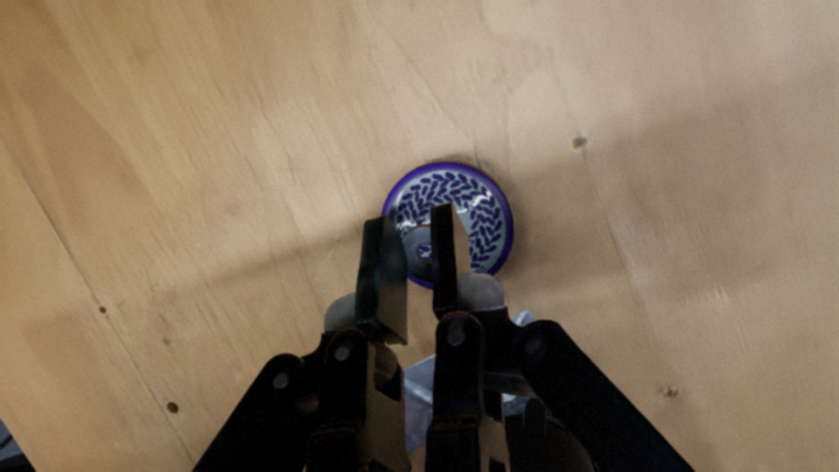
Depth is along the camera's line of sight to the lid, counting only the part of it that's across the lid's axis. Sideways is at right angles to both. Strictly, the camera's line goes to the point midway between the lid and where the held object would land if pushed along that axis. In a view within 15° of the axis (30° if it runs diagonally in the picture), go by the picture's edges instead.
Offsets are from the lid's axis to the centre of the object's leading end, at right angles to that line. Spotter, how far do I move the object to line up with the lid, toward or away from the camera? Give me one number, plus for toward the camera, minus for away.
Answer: -9 mm
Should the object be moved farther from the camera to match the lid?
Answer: Yes
